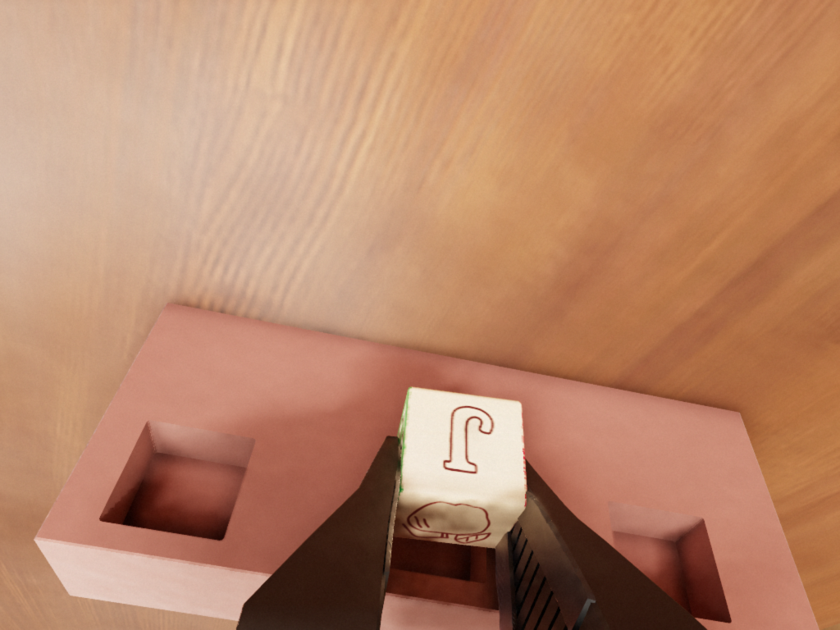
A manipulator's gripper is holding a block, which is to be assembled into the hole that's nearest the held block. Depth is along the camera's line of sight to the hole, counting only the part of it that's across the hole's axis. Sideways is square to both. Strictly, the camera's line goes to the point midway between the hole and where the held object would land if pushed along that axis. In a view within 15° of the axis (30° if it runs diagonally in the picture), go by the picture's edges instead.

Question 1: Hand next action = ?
Tilt the block's back end 4° farther from the camera, pivoting on its leading end. Move the block 7.1 mm closer to the camera. Then guide it straight in.

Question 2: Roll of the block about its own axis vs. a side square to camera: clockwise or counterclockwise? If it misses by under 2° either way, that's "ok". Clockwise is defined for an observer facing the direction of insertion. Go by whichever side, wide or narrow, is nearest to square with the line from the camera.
counterclockwise

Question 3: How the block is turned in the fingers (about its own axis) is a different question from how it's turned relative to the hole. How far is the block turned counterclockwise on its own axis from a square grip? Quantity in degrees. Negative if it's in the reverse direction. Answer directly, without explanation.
1

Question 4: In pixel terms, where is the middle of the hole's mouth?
(432, 519)

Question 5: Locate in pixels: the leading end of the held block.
(444, 491)

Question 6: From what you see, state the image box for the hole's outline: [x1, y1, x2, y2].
[369, 461, 486, 583]

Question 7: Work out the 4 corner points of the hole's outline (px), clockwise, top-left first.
(384, 461), (486, 479), (486, 583), (369, 564)

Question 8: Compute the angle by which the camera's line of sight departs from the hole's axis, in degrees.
28°

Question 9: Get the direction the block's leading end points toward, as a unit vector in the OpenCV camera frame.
[-0.14, 0.64, 0.75]

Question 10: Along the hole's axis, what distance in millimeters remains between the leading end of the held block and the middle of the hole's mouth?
3.8 mm

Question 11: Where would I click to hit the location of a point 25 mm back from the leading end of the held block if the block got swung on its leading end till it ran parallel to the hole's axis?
(466, 445)

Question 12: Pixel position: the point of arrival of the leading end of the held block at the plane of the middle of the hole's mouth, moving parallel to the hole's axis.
(441, 498)
